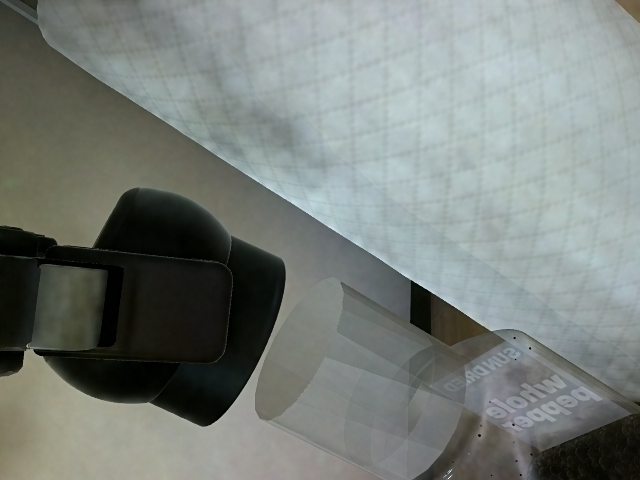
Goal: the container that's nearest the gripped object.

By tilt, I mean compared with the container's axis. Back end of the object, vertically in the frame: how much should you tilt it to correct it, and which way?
3°, up
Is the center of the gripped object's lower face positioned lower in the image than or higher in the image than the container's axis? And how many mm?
Lower, 5 mm
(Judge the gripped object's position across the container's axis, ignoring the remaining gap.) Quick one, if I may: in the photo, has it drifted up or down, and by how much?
Down, 5 mm
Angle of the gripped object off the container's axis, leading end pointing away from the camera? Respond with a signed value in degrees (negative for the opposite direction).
1
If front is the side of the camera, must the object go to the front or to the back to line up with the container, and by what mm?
To the front, 3 mm.
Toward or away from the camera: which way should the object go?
Toward the camera
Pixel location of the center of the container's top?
x=296, y=346
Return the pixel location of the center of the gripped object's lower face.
x=239, y=338
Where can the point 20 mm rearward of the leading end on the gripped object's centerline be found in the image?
x=170, y=306
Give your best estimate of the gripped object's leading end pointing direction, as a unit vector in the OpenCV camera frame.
[0.84, 0.45, 0.31]
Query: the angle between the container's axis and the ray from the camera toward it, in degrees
70°
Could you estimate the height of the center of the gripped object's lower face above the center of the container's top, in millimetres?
14 mm
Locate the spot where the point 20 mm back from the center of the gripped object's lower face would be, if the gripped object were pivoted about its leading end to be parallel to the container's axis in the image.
x=172, y=302
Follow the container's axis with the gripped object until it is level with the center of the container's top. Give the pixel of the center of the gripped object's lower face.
x=284, y=362
